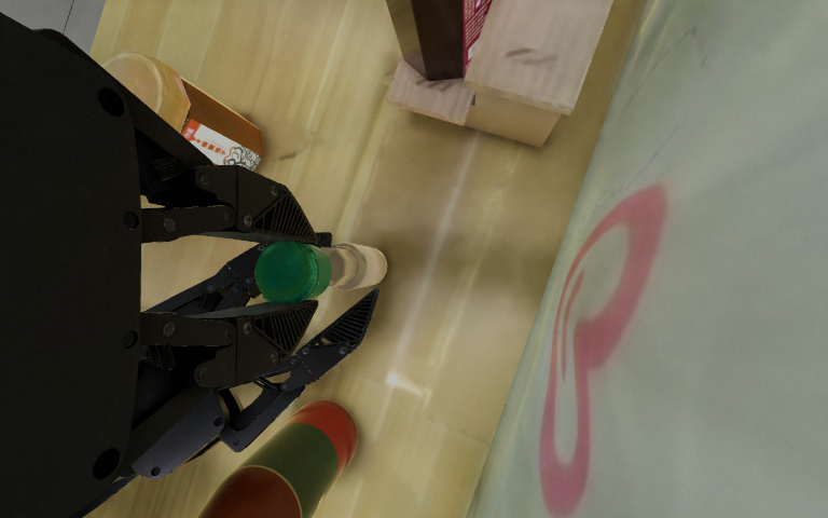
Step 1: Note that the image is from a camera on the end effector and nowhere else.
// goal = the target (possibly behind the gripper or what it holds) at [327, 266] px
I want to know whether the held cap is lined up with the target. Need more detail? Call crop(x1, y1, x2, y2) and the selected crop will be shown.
crop(290, 230, 400, 340)
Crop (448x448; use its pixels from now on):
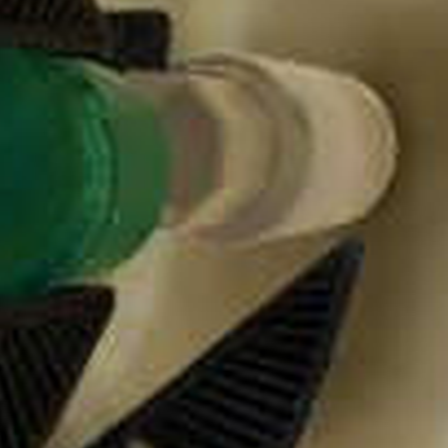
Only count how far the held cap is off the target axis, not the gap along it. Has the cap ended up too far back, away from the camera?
Yes
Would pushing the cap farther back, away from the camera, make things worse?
Yes
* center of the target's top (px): (151, 149)
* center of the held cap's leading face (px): (65, 171)
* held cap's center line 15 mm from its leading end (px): (16, 172)
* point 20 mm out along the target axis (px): (96, 149)
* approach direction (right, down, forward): [0.16, 0.02, 0.99]
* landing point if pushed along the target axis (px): (138, 168)
